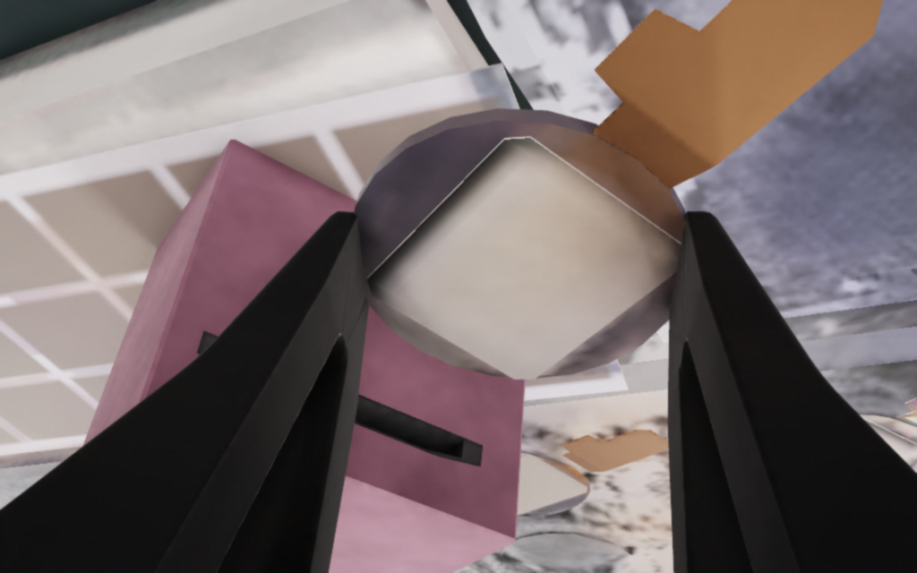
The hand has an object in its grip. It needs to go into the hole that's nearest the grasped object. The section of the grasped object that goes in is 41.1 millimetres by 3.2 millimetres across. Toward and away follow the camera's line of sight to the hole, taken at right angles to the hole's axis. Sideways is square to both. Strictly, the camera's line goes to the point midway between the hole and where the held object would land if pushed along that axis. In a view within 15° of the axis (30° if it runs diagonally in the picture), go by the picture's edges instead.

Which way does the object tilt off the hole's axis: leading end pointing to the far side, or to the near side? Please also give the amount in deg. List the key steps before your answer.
Leading end at (425, 346)
50 mm back along its center line: (685, 104)
If it were straight, that would be at (689, 132)
The difference has a component of 17.1 px to the far side
At about 4.66 px/mm, that's 17.1 / 4.66 = 3.7 mm
Its rear end leans asin(3.7 / 50) = 4° that way, so its leading end points to the near side
Answer: near side, 4°

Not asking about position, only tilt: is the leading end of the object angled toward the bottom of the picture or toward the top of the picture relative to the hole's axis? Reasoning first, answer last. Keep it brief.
Leading end at (425, 346)
50 mm back along its center line: (685, 104)
If it were straight, that would be at (689, 132)
The difference has a component of 24.7 px toward the top of the picture
At about 9.86 px/mm, that's 24.7 / 9.86 = 2.5 mm
Its rear end leans asin(2.5 / 50) = 3° that way, so its leading end points toward the bottom of the picture
Answer: down

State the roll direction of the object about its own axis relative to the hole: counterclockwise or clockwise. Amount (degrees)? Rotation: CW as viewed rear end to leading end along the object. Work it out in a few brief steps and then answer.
Across its leading end, its midline runs from (380, 322) to (469, 370)
Matched to the hole, that would run from (379, 326) to (469, 366)
So it's rolled about 5° clockwise
Answer: clockwise, 5°

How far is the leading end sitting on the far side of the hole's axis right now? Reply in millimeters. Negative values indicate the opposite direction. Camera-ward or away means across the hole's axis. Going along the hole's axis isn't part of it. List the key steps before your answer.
Leading end at (425, 346), hole at (349, 405)
Gap along the axis ≈ 24.3 mm
Pushed straight in, it lands at (341, 414)
Its miss has a component of 11.4 px to the near side
Scale that way ≈ 5.27 px/mm
Offset = 11.4 / 5.27 = 2.2 mm
Answer: -2.2

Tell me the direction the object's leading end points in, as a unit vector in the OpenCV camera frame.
[-0.56, 0.54, 0.63]
